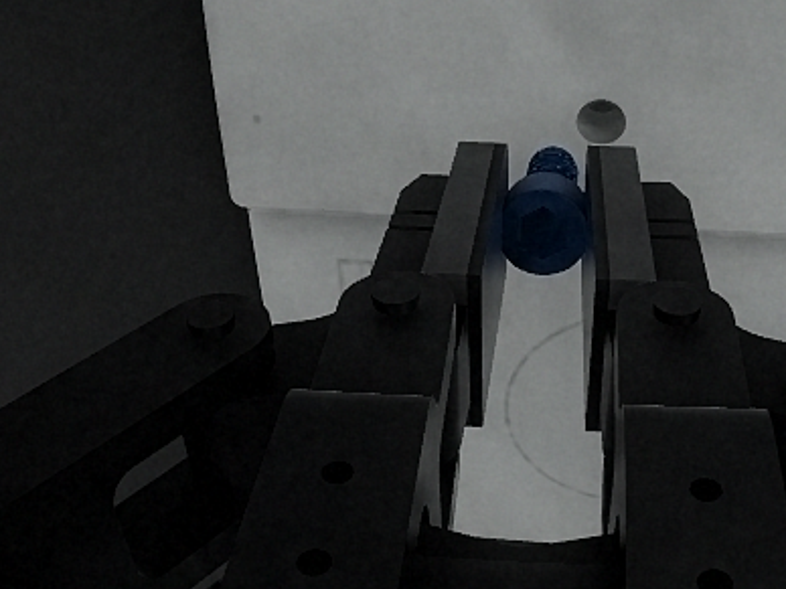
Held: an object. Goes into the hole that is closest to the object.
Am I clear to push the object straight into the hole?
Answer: No. Swing the object's back end 10° to the far side, pivoting on its leading end. Shift the object 7.6 mm right and 2.3 mm to the far side. Then guide it straight in.
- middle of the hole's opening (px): (601, 122)
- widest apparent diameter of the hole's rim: 48 px
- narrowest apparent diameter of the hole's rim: 44 px
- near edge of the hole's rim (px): (603, 100)
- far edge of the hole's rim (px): (598, 144)
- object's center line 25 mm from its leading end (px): (544, 225)
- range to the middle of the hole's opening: 18.2 cm
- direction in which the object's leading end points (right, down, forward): [0.12, -0.34, 0.93]
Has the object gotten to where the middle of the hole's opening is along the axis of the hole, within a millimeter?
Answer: no
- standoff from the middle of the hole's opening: 24.4 mm
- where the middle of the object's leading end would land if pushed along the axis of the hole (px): (561, 108)
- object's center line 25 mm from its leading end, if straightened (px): (542, 254)
